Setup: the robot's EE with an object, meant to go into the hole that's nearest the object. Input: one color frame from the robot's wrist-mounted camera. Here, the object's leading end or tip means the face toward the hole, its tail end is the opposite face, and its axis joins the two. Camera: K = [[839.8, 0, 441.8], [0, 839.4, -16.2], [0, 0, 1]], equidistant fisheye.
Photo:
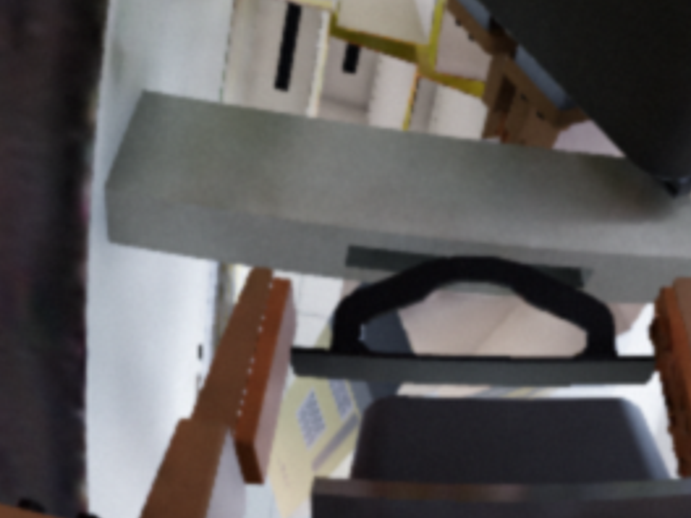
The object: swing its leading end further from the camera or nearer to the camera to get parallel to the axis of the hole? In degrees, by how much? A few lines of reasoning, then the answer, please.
If it were straight, the object would be seen about 49° from end-on
It's seen about 56° from end-on
Its tail end leans 56 - 49 = 7° further from the camera, so its leading end points nearer to the camera
Final answer: Further, 7°
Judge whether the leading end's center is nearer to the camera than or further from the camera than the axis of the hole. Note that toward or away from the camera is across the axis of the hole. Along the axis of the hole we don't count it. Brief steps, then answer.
Leading end at (475, 258), hole at (471, 269)
Gap along the axis ≈ 17.3 mm
Pushed straight in, it lands at (469, 194)
Its miss has a component of 74.7 px nearer to the camera
Scale that way ≈ 3.14 px/mm
Offset = 74.7 / 3.14 = 23.8 mm
Final answer: Nearer
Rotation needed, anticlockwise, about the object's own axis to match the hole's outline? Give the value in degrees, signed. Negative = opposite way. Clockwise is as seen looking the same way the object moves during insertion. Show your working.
Across its leading end, its midline runs from (427, 256) to (523, 259)
Matched to the hole, that would run from (428, 251) to (521, 264)
So it's rolled about 11° anticlockwise
Final answer: -11
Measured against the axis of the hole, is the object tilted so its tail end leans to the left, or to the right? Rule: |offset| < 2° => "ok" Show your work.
Leading end at (475, 258)
20 mm back along its center line: (474, 350)
If it were straight, that would be at (484, 343)
The difference has a component of 10.4 px to the left
At about 5.81 px/mm, that's 10.4 / 5.81 = 1.8 mm
Its tail end leans asin(1.8 / 20) = 5° that way, so its leading end points to the right
Final answer: Left
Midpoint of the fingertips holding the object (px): (473, 309)
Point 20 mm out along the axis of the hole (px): (478, 341)
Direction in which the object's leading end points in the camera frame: [0.03, -0.60, 0.80]
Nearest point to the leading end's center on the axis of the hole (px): (477, 331)
